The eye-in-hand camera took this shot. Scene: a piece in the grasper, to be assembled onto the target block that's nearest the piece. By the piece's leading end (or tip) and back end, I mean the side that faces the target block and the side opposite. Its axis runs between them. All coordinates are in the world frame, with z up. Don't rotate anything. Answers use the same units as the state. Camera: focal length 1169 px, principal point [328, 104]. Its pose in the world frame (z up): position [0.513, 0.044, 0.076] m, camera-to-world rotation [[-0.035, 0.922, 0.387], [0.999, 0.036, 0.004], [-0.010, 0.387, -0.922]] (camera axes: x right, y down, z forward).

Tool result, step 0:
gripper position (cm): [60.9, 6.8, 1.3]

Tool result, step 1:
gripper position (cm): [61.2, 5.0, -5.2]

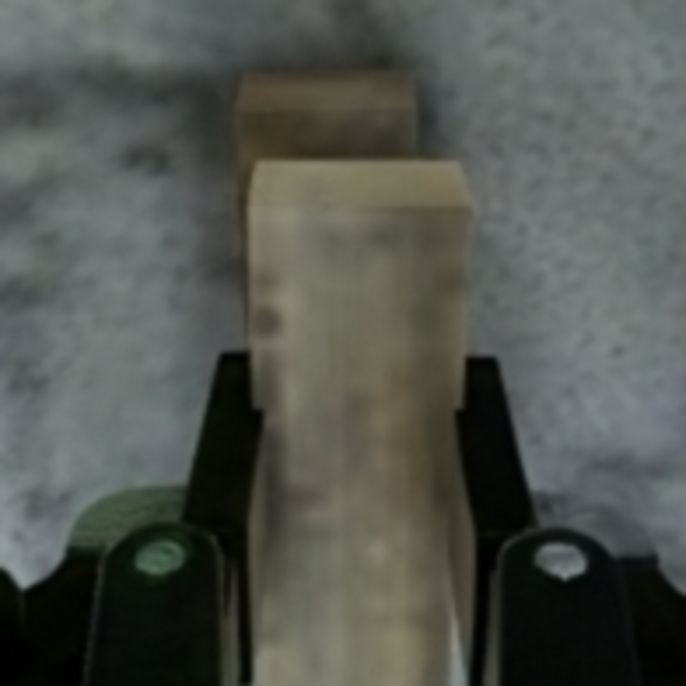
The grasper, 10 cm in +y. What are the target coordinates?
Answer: [61.2, 15.0, -5.2]
